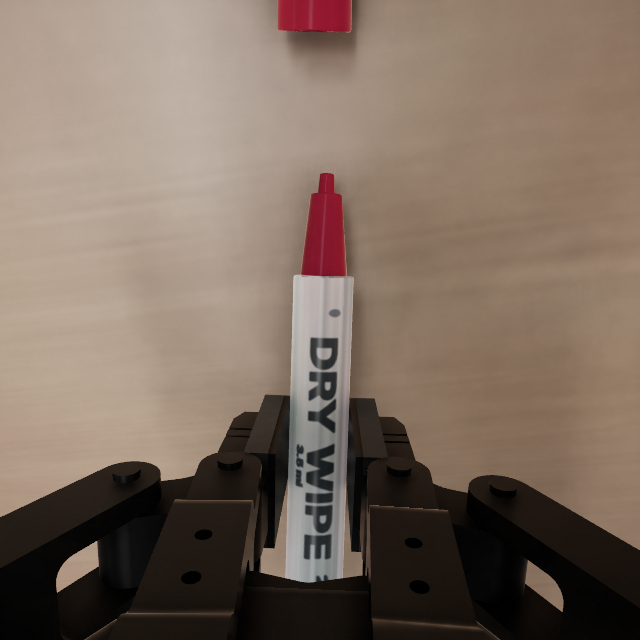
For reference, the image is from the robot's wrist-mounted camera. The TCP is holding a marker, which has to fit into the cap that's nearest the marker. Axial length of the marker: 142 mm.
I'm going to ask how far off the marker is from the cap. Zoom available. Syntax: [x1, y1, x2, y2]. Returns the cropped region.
[120, 0, 470, 350]
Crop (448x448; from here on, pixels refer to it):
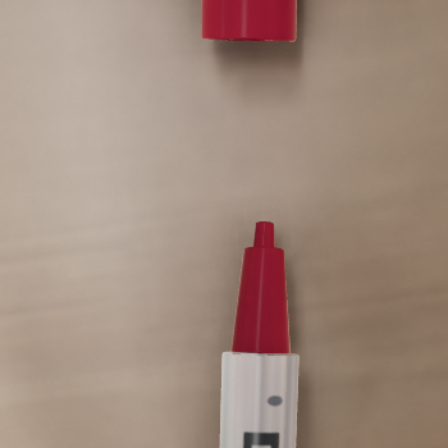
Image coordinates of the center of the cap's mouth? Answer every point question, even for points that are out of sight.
(248, 40)
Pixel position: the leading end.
(264, 222)
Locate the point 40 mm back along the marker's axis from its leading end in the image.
(258, 424)
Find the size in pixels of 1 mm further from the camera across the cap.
0.1
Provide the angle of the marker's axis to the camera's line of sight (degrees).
80.9 deg
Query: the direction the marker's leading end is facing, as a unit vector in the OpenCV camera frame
[0.03, -1.00, -0.09]
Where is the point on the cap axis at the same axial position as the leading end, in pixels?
(246, 224)
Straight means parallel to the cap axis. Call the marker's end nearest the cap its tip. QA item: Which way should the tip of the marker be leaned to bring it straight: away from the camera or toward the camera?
The tip should be leaned 20.8° toward the camera.
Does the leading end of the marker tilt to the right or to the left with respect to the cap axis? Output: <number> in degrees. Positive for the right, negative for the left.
0.6
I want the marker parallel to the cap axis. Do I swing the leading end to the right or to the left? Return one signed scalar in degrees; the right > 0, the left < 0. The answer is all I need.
-0.6
